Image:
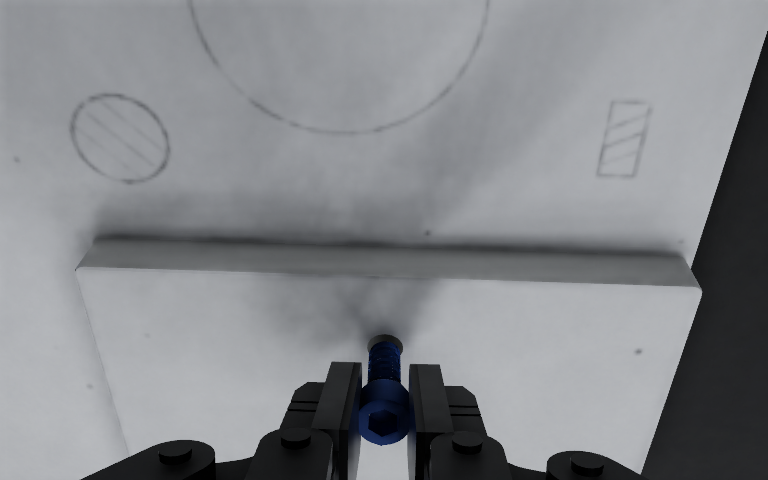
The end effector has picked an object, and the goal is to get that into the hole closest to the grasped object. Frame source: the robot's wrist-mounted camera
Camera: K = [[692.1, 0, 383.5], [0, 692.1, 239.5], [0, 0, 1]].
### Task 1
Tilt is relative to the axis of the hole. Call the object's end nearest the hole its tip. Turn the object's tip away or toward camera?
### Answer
toward
